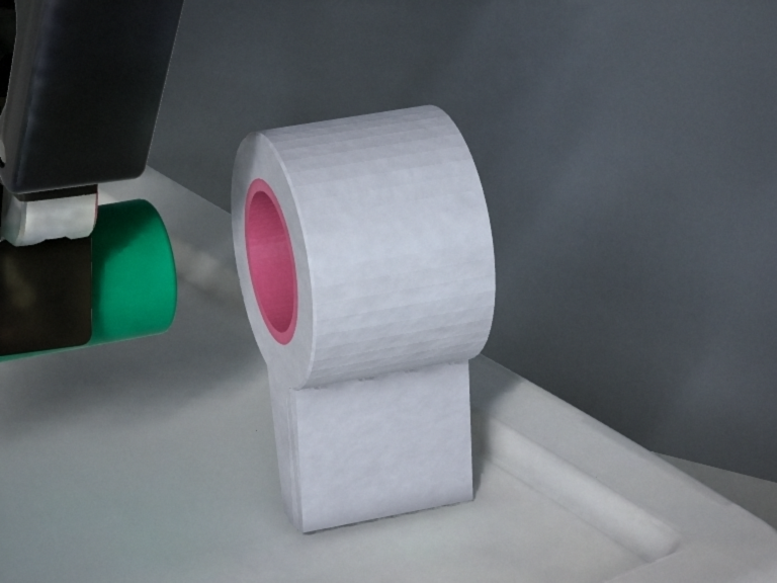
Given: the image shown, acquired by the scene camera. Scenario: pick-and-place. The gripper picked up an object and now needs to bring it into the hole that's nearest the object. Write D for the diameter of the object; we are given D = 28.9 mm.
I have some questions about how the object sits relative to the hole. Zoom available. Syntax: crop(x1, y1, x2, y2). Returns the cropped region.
crop(40, 100, 320, 380)
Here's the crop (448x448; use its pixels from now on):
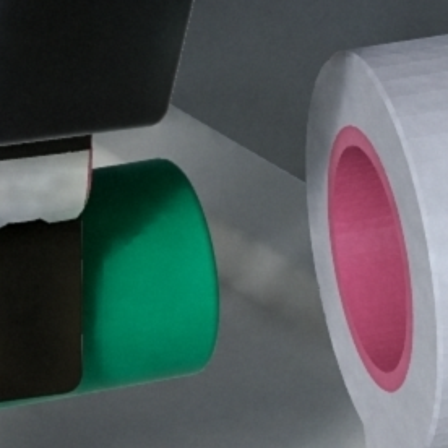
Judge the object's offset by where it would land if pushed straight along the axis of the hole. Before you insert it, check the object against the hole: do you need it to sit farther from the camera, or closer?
Closer
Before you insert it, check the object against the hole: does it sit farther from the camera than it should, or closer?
Farther
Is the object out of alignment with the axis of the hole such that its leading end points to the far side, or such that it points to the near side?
Far side
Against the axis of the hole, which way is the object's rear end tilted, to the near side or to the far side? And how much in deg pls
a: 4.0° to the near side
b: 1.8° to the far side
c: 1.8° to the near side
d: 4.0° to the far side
a
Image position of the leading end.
(184, 264)
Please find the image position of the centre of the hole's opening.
(369, 259)
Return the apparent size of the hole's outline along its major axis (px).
230 px
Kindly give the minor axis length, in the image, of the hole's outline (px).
63 px
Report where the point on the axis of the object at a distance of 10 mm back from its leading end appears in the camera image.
(112, 276)
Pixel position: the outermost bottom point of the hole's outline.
(388, 372)
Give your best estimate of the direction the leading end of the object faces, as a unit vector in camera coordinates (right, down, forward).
[0.91, -0.16, 0.38]
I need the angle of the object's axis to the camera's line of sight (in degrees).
72.1°
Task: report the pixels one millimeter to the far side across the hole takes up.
2.1
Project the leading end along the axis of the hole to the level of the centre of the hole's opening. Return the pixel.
(355, 236)
